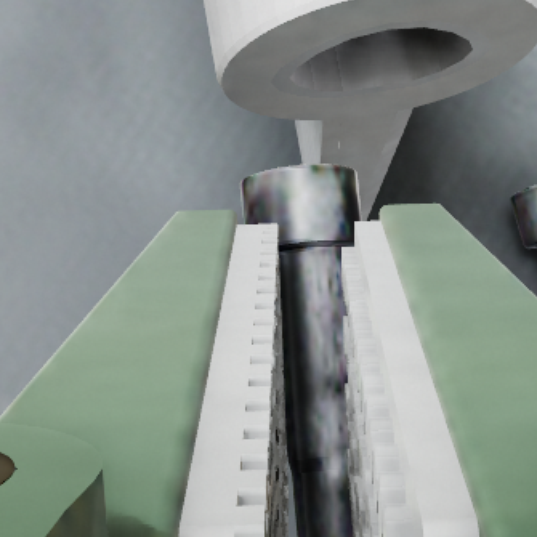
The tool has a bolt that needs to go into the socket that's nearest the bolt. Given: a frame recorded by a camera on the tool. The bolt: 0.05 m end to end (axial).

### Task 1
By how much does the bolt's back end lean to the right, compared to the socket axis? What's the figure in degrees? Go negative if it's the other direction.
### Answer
-4.7
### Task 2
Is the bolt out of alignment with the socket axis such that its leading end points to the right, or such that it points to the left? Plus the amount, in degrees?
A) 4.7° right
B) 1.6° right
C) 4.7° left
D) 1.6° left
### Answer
A
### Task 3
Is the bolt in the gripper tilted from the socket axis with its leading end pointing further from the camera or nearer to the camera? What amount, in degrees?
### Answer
4.4° nearer
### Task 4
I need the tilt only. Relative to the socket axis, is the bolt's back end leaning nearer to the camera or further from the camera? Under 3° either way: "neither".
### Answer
Further
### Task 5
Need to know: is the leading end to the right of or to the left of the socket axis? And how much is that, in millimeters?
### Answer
8.1 mm left
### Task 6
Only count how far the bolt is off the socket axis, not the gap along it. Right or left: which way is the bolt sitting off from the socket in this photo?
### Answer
left
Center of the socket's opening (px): [382, 59]
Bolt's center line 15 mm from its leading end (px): [316, 361]
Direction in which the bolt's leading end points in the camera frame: [-0.10, -0.99, 0.06]
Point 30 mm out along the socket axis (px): [451, 428]
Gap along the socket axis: 7.9 mm
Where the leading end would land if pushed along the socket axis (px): [281, 76]
